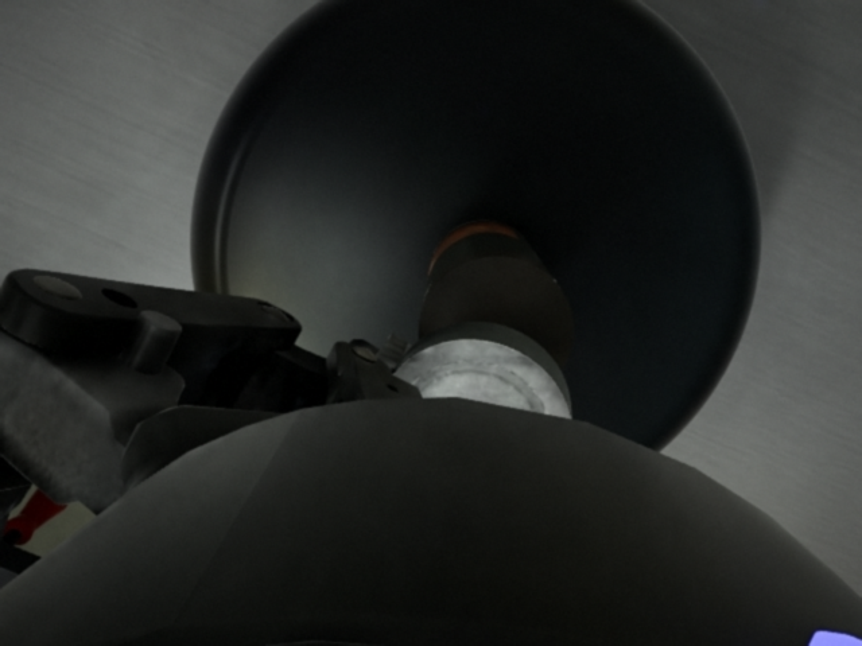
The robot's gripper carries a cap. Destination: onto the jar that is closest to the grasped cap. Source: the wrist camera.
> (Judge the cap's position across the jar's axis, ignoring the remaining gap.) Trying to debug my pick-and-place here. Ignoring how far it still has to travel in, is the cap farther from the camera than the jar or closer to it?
Farther
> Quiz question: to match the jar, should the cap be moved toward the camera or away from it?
Toward it
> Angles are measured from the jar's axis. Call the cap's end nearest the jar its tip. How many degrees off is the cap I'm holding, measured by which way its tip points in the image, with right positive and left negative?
7°
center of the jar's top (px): [495, 333]
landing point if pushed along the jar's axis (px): [474, 365]
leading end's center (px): [477, 410]
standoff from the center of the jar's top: 32 mm
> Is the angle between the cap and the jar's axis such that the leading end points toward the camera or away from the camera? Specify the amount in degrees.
toward, 1°
